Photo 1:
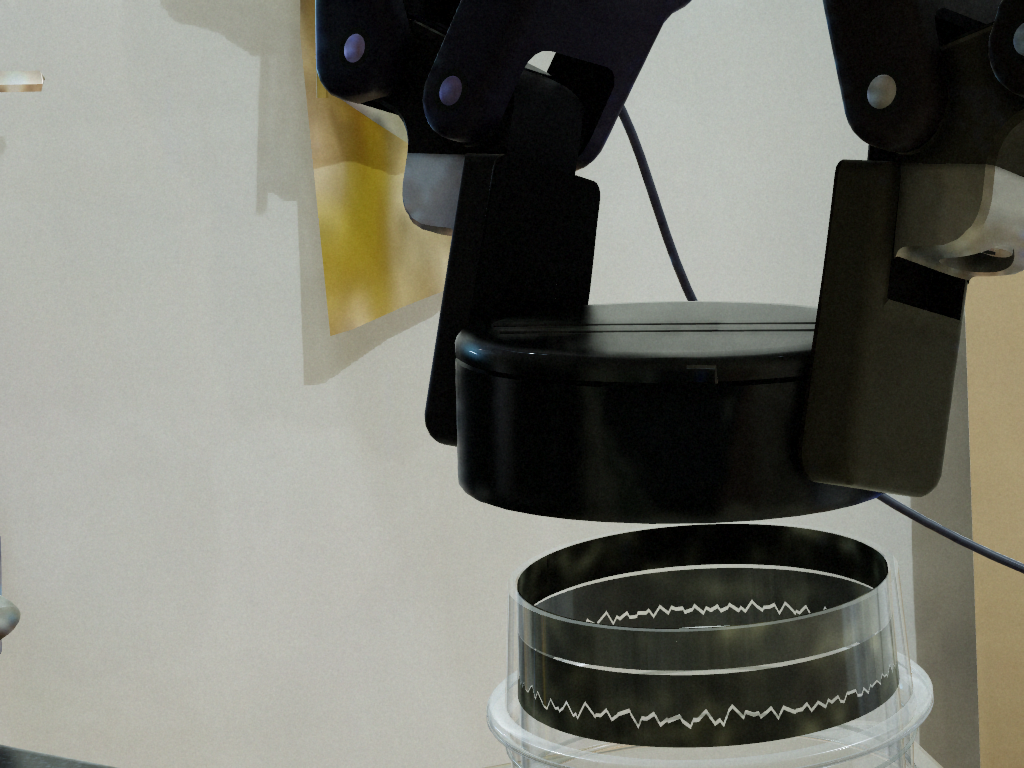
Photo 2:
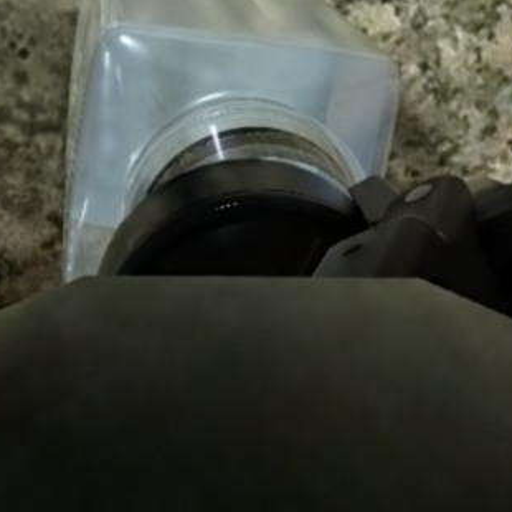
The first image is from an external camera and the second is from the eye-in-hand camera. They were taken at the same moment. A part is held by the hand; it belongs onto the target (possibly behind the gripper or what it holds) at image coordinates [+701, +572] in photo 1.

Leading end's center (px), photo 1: (676, 480)
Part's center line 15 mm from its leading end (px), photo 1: (675, 361)
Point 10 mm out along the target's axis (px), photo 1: (697, 494)
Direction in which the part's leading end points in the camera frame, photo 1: [0.02, 0.99, 0.15]
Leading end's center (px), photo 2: (242, 297)
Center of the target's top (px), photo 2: (260, 265)
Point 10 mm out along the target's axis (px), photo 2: (270, 292)
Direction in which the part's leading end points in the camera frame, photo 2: [-0.11, -0.21, 0.97]
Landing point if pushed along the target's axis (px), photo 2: (233, 268)
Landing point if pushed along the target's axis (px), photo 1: (681, 563)
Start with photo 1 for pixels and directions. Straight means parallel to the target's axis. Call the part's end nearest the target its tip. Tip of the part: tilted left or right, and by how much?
Left by 3°
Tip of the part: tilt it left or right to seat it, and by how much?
Right by 3°
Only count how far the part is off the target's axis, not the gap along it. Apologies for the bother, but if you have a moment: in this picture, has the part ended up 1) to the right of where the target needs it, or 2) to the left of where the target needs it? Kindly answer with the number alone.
2
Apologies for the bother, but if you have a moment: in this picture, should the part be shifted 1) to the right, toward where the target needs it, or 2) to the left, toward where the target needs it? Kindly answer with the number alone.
1
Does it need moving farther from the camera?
No.
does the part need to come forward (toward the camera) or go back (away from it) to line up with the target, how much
forward, 4.9 mm
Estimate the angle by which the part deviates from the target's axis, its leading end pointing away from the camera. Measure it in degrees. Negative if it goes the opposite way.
-3
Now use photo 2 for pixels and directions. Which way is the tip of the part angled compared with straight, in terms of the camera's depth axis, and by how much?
Away from the camera, 4°
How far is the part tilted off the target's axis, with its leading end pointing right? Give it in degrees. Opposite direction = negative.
1
